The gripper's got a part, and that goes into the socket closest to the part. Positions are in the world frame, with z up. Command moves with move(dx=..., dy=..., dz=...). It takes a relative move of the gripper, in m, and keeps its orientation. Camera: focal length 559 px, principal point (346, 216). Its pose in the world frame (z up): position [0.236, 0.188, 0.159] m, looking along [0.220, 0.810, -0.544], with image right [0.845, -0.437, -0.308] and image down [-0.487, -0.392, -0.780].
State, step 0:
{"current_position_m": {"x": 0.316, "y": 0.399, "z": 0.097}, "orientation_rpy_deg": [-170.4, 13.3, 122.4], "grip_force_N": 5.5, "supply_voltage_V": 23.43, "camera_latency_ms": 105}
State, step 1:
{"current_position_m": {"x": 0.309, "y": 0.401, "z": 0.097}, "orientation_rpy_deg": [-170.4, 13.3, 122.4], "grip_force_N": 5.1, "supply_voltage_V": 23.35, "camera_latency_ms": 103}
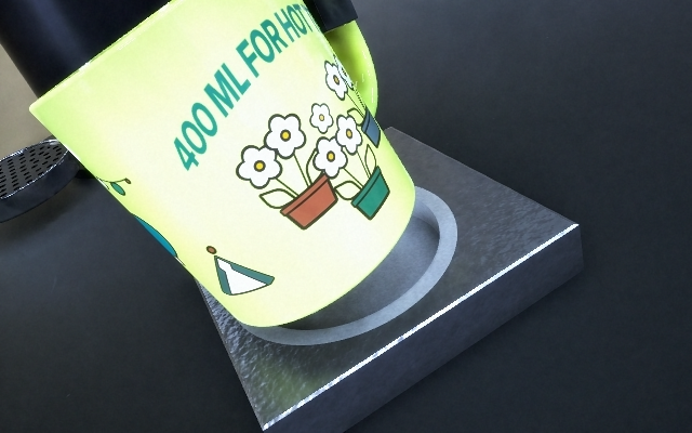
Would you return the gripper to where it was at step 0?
move(dx=0.007, dy=-0.002, dz=0.000)
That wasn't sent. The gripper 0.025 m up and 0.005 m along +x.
move(dx=0.005, dy=0.000, dz=0.025)
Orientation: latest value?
[-170.4, 13.3, 122.4]
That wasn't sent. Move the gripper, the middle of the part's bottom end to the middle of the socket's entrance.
move(dx=0.008, dy=0.010, dz=-0.017)
